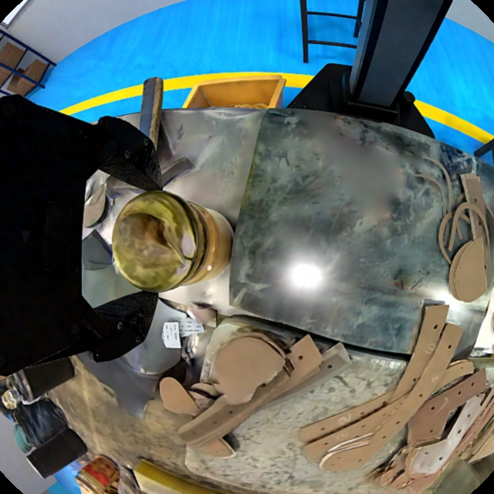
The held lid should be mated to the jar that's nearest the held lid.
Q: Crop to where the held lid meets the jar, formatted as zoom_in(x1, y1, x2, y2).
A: zoom_in(90, 170, 240, 320)
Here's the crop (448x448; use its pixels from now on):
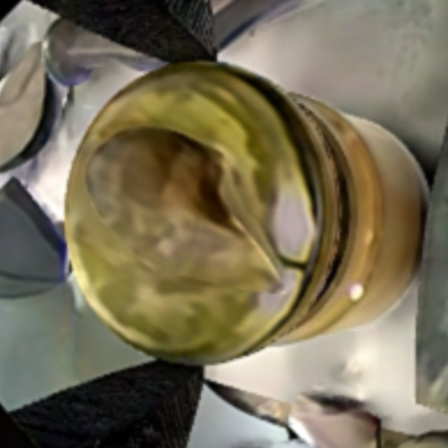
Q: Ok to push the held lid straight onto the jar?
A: Not yet. Tilt the held lid's tail end 7° away from the camera, pivoting on its leading end. Then slide it straight on.
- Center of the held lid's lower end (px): (198, 213)
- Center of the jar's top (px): (238, 215)
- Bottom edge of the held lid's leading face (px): (194, 361)
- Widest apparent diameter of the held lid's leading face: 296 px
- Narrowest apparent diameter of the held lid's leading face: 257 px
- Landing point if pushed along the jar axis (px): (237, 215)
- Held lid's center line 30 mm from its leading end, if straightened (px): (130, 209)
